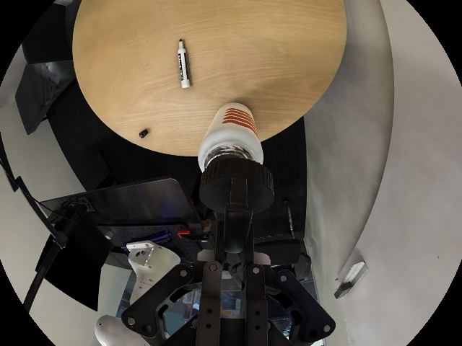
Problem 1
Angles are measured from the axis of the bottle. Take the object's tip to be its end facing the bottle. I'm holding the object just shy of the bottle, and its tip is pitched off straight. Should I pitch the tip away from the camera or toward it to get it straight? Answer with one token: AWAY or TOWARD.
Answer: AWAY
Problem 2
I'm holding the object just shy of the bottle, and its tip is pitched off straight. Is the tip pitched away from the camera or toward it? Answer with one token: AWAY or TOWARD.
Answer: TOWARD
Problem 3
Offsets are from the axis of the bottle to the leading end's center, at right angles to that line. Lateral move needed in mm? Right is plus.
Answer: -9.3 mm
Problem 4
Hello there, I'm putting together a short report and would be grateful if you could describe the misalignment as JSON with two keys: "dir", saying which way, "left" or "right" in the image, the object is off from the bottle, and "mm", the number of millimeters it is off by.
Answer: {"dir": "right", "mm": 9.3}
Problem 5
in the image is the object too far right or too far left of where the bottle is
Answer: too far right
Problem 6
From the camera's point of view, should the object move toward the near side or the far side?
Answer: Toward the far side.
